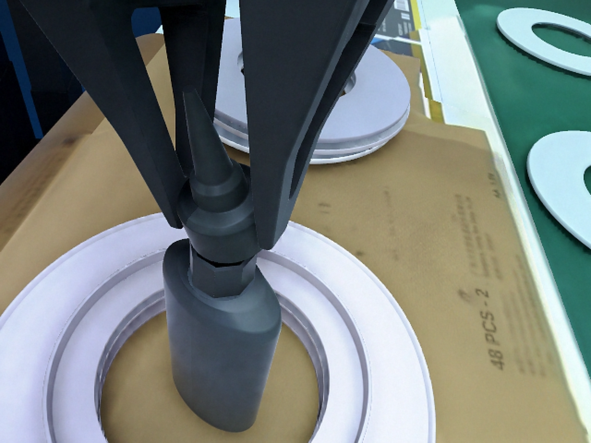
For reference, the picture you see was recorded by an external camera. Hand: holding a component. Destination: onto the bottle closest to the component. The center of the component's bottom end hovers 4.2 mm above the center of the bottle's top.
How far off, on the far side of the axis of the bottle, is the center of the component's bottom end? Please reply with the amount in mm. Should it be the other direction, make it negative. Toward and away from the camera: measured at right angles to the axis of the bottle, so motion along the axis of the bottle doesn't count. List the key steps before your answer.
Bottom at (231,226), bottle at (224,244)
Gap along the axis ≈ 4.2 mm
Pushed straight on, it lands at (231,235)
Its miss has a component of 9.8 px further from the camera
Scale that way ≈ 2.47 px/mm
Offset = 9.8 / 2.47 = 4.0 mm
Answer: 4.0
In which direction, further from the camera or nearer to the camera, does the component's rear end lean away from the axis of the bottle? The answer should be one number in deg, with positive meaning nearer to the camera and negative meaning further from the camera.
9
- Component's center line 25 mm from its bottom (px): (214,172)
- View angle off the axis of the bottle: 40°
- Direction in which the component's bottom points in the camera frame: [0.06, 0.57, 0.82]
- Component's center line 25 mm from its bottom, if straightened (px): (237,162)
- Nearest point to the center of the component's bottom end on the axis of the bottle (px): (224,235)
